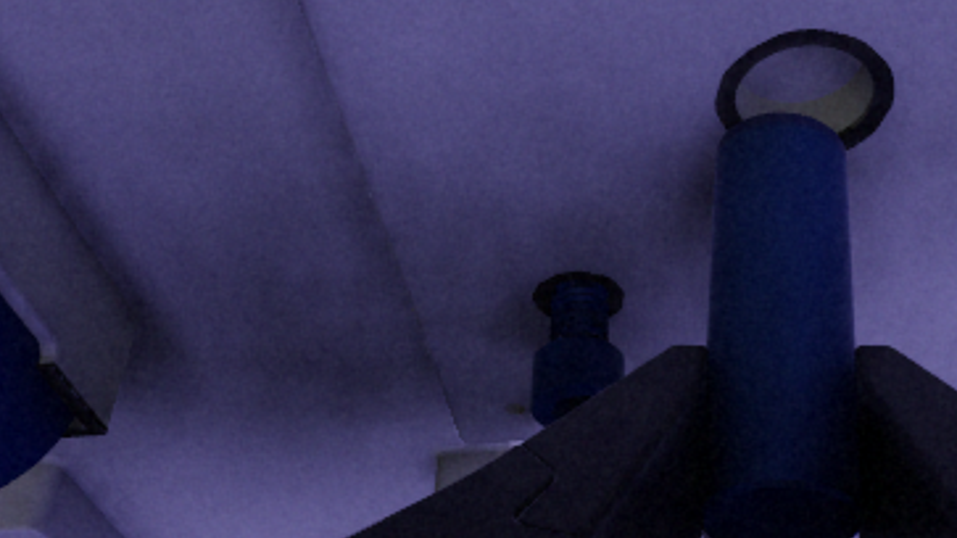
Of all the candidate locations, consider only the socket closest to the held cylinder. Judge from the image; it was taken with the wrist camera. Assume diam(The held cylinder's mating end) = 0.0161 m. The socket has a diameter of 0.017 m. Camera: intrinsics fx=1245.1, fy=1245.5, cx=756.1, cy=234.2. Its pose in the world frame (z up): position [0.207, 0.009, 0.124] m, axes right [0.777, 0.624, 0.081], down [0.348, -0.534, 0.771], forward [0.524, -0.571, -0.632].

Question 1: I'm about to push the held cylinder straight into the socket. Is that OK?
Not yet. Swing the held cylinder's tail end 5.4 degrees right, pivoting on its leading end. Move the held cylinder 4 mm right and 5 mm to the near side. Then push it straight in.
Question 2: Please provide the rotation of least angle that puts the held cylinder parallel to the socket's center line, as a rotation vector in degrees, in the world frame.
[-3, 5, 0]
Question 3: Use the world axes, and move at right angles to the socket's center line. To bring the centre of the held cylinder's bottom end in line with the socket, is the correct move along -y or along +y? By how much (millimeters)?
6 mm +y
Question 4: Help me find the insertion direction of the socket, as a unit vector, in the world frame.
[0.00, 0.00, -1.00]
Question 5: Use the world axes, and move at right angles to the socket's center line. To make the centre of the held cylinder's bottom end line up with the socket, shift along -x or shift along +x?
-x
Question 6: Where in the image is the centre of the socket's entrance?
(804, 98)
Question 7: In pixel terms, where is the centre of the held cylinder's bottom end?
(780, 156)
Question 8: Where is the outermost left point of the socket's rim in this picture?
(735, 108)
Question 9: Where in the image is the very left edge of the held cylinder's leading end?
(716, 160)
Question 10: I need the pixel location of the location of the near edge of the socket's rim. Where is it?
(798, 46)
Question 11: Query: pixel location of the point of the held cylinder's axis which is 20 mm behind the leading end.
(780, 284)
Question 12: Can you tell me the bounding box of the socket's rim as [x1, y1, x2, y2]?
[734, 45, 873, 146]
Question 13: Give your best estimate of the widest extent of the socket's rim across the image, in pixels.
140
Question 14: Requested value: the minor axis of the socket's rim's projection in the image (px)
100
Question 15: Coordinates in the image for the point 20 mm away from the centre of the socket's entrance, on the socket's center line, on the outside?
(823, 223)
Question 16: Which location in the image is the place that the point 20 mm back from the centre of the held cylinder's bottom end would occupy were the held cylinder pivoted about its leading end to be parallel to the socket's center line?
(797, 285)
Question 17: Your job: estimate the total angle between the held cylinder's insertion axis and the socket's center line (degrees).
5.6
